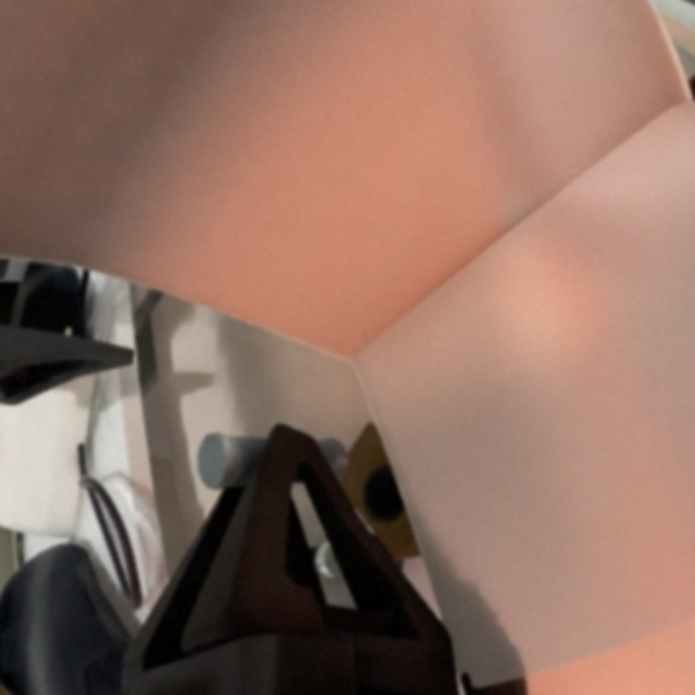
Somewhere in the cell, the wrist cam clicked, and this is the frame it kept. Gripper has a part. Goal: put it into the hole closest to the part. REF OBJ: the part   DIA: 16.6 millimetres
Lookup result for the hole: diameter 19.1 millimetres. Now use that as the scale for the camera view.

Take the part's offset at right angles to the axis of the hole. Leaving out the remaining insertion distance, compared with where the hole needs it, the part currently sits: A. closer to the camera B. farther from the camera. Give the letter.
B

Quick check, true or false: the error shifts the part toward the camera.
False

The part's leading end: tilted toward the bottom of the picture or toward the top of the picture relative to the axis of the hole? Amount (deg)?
5 degrees up

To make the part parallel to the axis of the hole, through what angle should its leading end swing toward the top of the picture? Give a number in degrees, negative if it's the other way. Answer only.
-5
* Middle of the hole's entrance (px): (384, 494)
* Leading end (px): (331, 461)
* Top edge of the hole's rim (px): (387, 469)
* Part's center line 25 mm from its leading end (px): (277, 461)
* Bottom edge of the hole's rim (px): (382, 518)
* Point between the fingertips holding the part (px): (276, 444)
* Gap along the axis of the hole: 31.0 mm
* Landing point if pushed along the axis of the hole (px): (383, 467)
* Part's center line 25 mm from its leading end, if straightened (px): (277, 454)
